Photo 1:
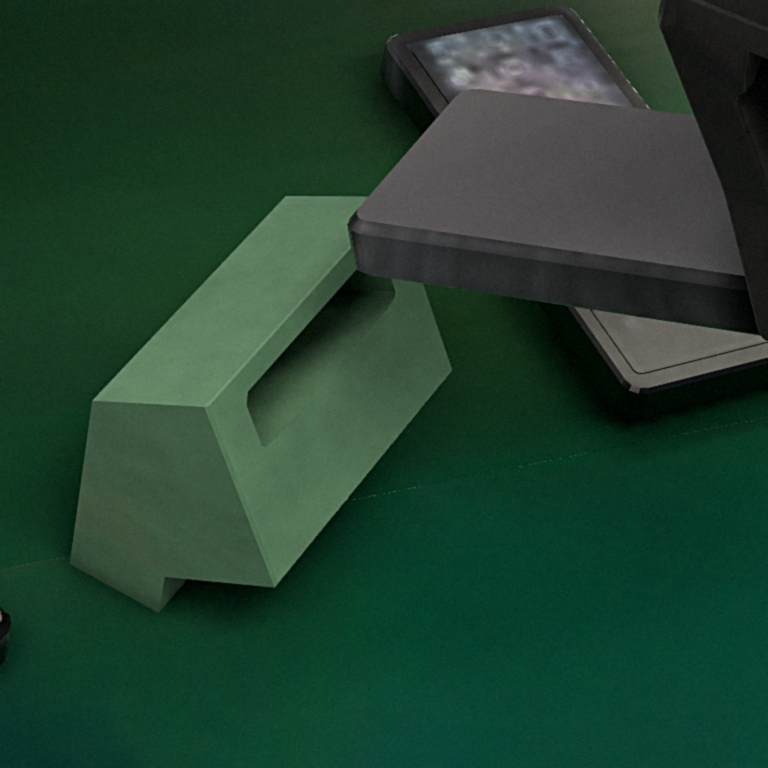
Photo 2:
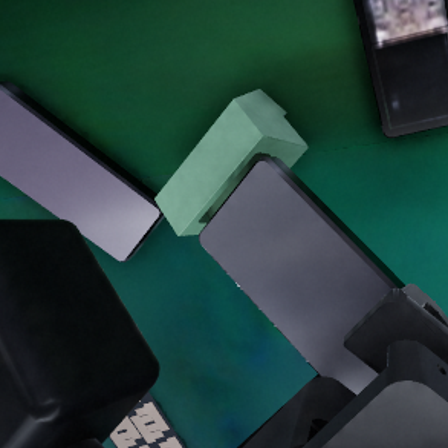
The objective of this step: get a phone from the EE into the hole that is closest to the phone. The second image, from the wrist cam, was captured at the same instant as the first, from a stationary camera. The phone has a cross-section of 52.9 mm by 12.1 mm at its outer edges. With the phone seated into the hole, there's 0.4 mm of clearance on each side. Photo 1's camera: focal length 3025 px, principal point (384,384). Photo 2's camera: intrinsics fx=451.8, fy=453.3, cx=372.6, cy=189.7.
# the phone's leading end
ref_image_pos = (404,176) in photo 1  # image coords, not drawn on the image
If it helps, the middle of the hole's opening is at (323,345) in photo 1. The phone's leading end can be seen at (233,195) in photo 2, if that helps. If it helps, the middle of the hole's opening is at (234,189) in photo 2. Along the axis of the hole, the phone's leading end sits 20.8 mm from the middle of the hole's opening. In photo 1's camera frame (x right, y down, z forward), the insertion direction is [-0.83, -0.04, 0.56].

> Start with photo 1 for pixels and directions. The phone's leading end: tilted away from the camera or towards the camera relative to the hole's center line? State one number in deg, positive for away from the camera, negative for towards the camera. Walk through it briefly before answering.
Leading end at (404,176)
50 mm back along its center line: (646,209)
If it were straight, that would be at (634,176)
The difference has a component of 17.1 px away from the camera
At about 2.67 px/mm, that's 17.1 / 2.67 = 6.4 mm
Its tail end leans asin(6.4 / 50) = 7° that way, so its leading end points towards the camera
Answer: -7

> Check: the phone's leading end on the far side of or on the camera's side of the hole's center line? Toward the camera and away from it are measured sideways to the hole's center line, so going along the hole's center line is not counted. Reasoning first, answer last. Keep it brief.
Photo 1: leading end at (404,176), hole at (323,345)
Photo 2: leading end at (233,195), hole at (234,189)
Let g be the gap along the axis, d the offset away from photo 1's camera, and s the offset downward in photo 1
s ≈ -33.1 mm
In photo 1 it looks 14.2 mm out along the axis: 0.82 g + 0.57 d + 0.02 s = 14.2
In photo 2 it looks -2.0 mm across the axis (right is positive): 1.0 d - 0.05 s = -2.0
Solving: g = 20.7 mm, d = -3.7 mm
Answer: Camera's side

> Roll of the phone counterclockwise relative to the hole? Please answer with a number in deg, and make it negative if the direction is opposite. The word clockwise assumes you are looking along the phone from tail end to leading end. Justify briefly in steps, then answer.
Across its leading end, its midline runs from (400,150) to (408,201)
Matched to the hole, that would run from (400,150) to (409,201)
So it's rolled about 1° clockwise
Answer: -1

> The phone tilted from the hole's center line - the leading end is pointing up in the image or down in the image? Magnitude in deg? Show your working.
Leading end at (404,176)
50 mm back along its center line: (646,209)
If it were straight, that would be at (634,176)
The difference has a component of 31.5 px down in the image
At about 5.48 px/mm, that's 31.5 / 5.48 = 5.7 mm
Its tail end leans asin(5.7 / 50) = 7° that way, so its leading end points up in the image
Answer: Up, 7 degrees
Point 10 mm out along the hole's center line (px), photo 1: (365,347)
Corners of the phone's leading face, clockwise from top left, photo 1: (457,85), (464,136), (349,270), (340,219)
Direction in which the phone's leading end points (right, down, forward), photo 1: [-0.89, -0.15, 0.44]
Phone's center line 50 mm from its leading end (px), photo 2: (309,275)
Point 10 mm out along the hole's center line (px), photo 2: (244,202)
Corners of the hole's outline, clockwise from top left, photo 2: (256,151), (272,154), (213,223), (196,223)
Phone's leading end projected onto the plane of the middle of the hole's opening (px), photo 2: (209,163)
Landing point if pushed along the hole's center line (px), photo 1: (315,175)

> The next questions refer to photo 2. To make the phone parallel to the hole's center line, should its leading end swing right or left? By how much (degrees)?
Right, 7 degrees

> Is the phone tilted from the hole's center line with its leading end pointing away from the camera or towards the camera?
Towards

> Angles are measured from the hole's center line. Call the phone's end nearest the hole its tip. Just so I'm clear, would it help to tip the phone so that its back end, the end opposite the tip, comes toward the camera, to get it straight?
Yes
